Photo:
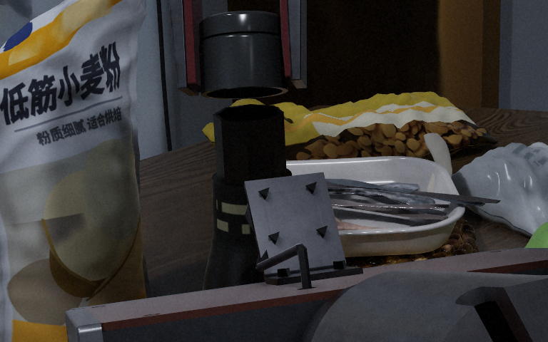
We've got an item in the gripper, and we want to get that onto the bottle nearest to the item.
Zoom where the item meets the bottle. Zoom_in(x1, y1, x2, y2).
zoom_in(160, 0, 350, 190)
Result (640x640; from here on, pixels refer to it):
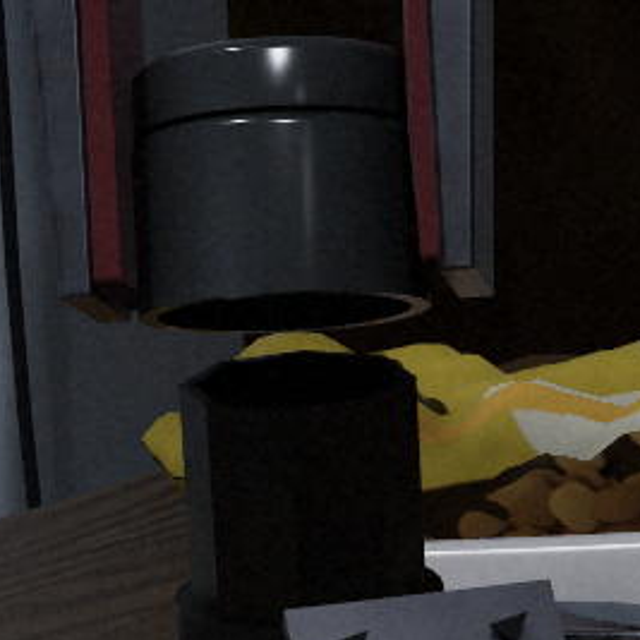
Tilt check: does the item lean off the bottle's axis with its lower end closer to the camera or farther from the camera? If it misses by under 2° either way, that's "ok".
Closer
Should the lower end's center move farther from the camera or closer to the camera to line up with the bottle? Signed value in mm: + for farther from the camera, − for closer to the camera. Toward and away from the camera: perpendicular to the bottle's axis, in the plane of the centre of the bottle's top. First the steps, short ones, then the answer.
Lower end at (284, 313), bottle at (297, 379)
Gap along the axis ≈ 8.9 mm
Pushed straight on, it lands at (289, 394)
Its miss has a component of 13.7 px closer to the camera
Scale that way ≈ 2.39 px/mm
Offset = 13.7 / 2.39 = 5.7 mm
Answer: 5.7
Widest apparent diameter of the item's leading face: 291 px
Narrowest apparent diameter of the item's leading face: 41 px
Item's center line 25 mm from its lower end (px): (272, 81)
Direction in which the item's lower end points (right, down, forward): [0.05, 1.00, -0.07]
